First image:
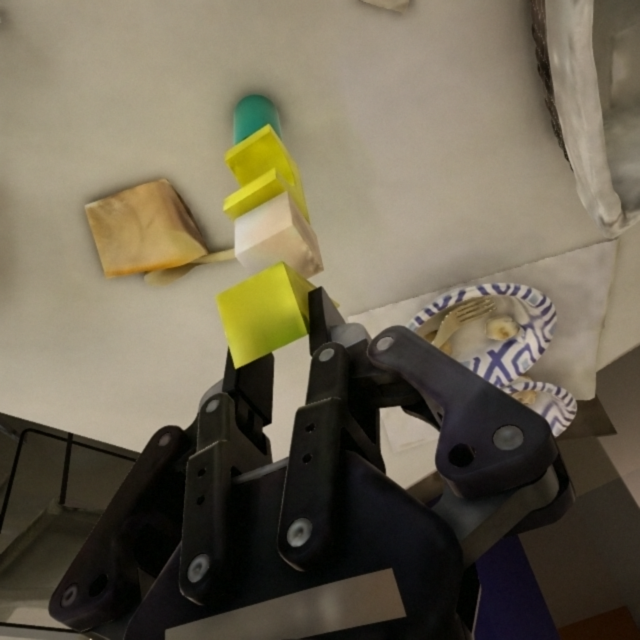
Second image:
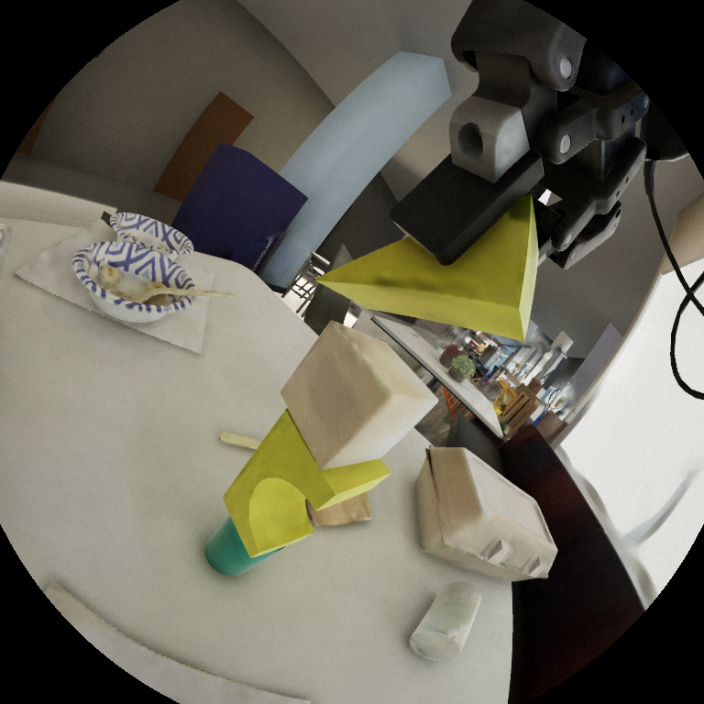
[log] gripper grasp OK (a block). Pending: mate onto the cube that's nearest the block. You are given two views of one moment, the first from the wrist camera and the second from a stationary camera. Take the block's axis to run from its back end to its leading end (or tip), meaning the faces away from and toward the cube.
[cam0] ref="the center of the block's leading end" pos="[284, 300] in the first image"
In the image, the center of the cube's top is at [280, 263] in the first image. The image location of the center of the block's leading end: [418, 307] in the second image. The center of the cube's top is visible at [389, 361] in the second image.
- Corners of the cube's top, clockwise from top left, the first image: [233, 256], [292, 223], [325, 270], [270, 299]
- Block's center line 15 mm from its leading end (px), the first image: [295, 333]
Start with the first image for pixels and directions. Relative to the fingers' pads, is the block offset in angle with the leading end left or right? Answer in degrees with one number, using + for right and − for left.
0
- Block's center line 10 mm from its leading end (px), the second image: [427, 276]
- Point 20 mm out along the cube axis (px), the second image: [435, 305]
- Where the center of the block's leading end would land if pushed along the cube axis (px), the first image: [281, 276]
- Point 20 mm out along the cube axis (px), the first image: [284, 293]
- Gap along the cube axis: 17 mm
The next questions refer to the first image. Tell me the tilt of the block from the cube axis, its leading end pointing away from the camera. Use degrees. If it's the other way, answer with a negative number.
-24
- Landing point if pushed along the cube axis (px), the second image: [383, 350]
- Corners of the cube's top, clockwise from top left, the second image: [329, 317], [386, 341], [441, 400], [394, 396]
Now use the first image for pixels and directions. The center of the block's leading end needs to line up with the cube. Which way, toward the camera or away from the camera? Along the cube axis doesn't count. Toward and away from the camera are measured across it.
Toward
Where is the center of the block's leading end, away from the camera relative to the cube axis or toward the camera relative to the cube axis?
Away
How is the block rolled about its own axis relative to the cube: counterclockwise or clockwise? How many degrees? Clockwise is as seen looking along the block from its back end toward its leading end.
0°
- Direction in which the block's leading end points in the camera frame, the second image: [-0.31, 0.95, 0.00]
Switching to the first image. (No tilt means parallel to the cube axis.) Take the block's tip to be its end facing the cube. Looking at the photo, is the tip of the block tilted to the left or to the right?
To the left.
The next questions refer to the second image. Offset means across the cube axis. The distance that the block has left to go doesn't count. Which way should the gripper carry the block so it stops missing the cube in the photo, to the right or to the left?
It should carry it to the right.
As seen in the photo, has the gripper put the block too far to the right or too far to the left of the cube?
It has put it too far to the left.
